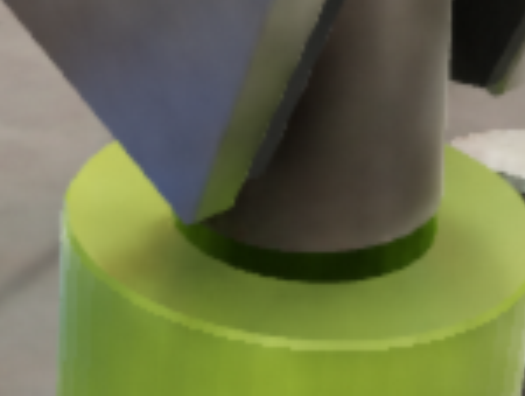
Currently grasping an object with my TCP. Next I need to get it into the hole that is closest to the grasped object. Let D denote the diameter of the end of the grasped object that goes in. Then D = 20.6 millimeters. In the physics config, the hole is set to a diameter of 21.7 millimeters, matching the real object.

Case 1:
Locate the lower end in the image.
[311, 189]

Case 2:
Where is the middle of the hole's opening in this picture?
[304, 212]

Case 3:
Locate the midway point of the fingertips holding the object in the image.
[277, 33]

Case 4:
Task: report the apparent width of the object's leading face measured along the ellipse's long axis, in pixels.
261 px

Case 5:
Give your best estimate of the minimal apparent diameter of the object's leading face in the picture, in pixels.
120 px

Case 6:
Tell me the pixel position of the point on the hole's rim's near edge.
[296, 282]

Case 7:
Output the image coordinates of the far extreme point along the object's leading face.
[317, 132]

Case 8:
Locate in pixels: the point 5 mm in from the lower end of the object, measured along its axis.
[312, 131]

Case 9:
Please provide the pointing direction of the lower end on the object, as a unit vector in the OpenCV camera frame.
[0.00, 0.90, 0.44]

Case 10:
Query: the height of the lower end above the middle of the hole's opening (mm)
3.9 mm

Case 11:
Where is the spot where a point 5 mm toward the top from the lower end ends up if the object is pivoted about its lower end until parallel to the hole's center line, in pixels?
[317, 131]

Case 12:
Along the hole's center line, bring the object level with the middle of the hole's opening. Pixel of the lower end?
[307, 232]

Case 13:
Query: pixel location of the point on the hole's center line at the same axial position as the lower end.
[308, 169]

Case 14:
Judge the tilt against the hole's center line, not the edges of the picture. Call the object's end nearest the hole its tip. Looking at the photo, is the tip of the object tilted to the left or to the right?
To the right.

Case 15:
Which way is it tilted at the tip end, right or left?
right

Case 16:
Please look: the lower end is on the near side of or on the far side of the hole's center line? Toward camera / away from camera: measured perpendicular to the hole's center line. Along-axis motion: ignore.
near side

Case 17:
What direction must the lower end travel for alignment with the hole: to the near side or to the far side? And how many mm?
far side, 3.2 mm
